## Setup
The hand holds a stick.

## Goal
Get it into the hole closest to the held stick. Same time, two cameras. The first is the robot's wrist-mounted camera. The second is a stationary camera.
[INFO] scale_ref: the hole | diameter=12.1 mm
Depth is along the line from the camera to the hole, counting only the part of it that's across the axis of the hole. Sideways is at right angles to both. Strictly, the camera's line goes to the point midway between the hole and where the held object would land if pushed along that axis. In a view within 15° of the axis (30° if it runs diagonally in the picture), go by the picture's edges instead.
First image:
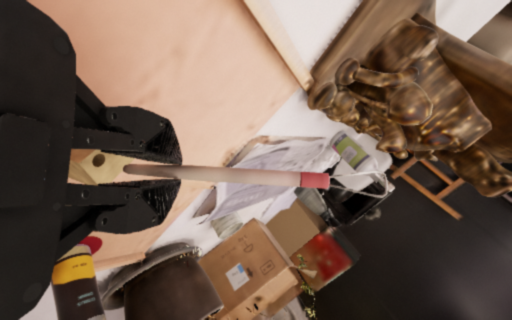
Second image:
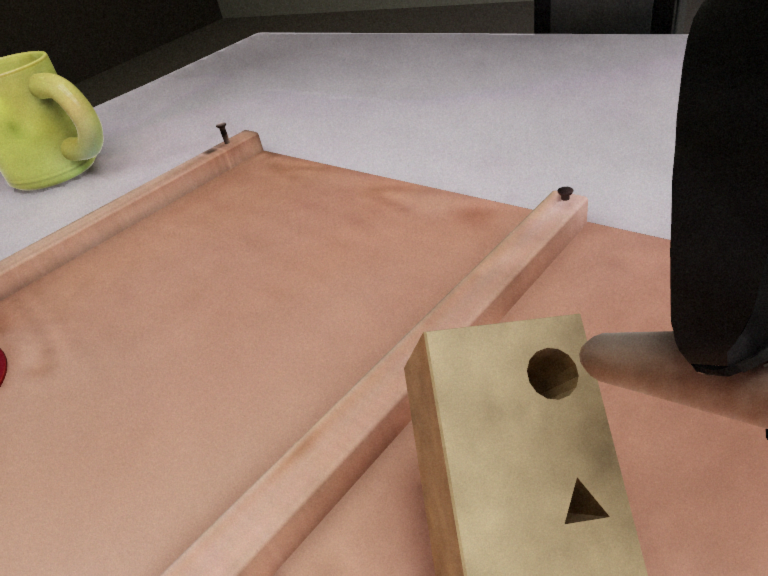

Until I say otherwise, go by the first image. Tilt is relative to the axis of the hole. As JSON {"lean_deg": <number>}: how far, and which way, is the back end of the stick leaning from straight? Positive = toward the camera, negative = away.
{"lean_deg": -6.9}
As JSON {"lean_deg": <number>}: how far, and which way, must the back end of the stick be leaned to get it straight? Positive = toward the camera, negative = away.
{"lean_deg": 6.9}
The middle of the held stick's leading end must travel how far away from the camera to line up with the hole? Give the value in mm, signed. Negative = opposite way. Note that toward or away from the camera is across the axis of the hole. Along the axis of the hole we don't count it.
-2
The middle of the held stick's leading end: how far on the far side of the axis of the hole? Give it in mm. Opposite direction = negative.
2
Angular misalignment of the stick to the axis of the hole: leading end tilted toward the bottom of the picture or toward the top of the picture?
Down
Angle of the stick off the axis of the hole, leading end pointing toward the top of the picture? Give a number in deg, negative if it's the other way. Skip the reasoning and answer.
-14.7
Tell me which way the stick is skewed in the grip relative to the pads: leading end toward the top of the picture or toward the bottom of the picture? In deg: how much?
Up, 0.5 deg
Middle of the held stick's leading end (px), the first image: (125, 168)
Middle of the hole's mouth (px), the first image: (98, 160)
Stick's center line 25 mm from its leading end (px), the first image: (153, 170)
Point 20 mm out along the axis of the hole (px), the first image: (116, 166)
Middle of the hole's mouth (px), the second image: (552, 373)
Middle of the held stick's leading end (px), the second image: (595, 356)
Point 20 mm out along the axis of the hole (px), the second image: (588, 354)
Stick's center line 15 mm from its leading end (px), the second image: (640, 361)
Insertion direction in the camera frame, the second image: [-0.08, 0.33, 0.94]
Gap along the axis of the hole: 26 mm
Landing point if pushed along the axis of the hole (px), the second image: (546, 381)
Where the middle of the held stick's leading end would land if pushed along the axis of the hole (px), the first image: (101, 160)
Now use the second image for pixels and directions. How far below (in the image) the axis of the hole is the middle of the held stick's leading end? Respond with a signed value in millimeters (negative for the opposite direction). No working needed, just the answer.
1
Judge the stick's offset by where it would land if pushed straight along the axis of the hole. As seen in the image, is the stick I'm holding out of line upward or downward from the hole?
downward
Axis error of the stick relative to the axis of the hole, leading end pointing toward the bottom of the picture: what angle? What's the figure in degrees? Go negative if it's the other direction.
-15.6
